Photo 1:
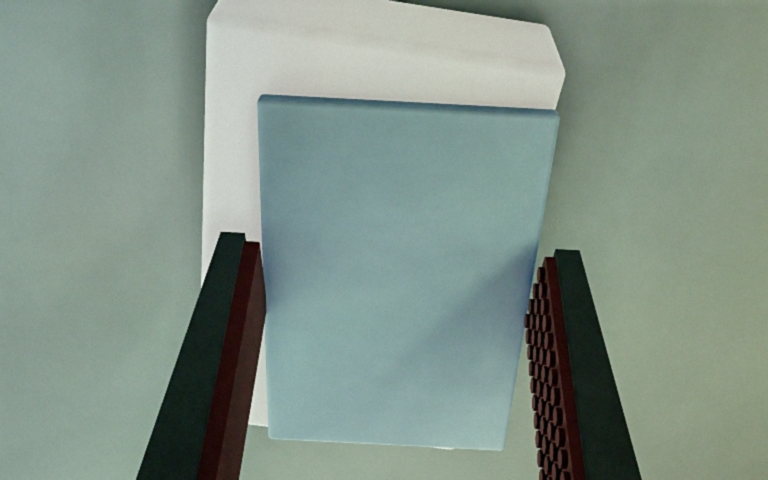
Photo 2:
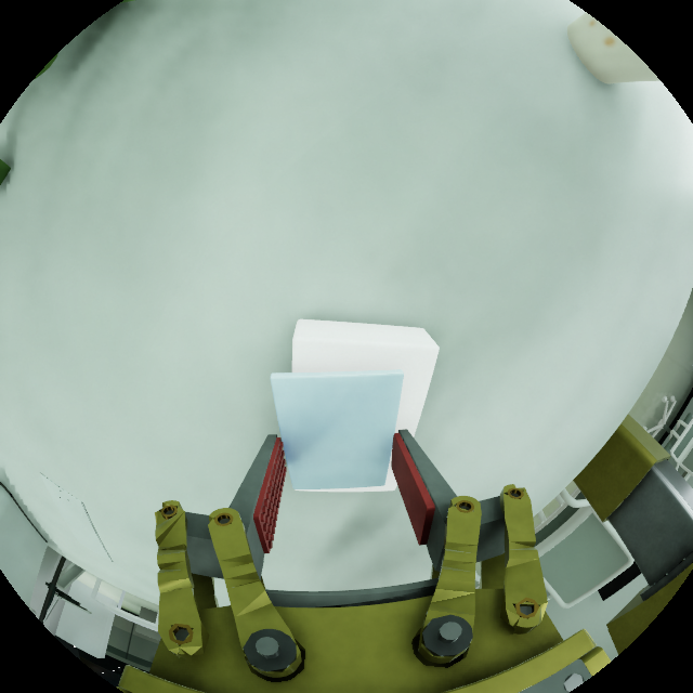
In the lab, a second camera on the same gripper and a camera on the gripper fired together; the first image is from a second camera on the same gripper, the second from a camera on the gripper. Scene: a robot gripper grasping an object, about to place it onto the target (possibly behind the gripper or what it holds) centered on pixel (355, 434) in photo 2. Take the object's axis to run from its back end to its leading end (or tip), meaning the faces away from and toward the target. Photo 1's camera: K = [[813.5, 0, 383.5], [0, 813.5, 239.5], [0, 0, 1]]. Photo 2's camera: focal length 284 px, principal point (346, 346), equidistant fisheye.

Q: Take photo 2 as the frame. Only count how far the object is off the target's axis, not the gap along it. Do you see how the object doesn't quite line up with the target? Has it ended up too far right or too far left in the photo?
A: It's ended up too far left.
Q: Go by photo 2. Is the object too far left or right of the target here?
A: left
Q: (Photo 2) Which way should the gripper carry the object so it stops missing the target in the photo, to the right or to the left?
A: It should carry it to the right.
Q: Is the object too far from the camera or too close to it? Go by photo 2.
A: Too close to the camera, by 1 mm.
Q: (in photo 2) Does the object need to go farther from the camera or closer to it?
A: Farther from the camera, by 1 mm.
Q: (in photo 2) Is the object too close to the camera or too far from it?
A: Too close
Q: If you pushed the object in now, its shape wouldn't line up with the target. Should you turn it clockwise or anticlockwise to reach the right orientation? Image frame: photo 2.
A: Turn it clockwise.
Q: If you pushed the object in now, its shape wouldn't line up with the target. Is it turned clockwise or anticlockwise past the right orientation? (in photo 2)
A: It's turned anticlockwise past it.
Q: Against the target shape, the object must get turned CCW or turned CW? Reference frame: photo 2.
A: CW
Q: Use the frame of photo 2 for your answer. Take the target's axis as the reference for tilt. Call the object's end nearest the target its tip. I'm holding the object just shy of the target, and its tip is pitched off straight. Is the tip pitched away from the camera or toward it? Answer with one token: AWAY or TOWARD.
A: TOWARD
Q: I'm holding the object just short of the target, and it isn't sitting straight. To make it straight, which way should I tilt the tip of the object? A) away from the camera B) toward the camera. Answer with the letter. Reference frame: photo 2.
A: A
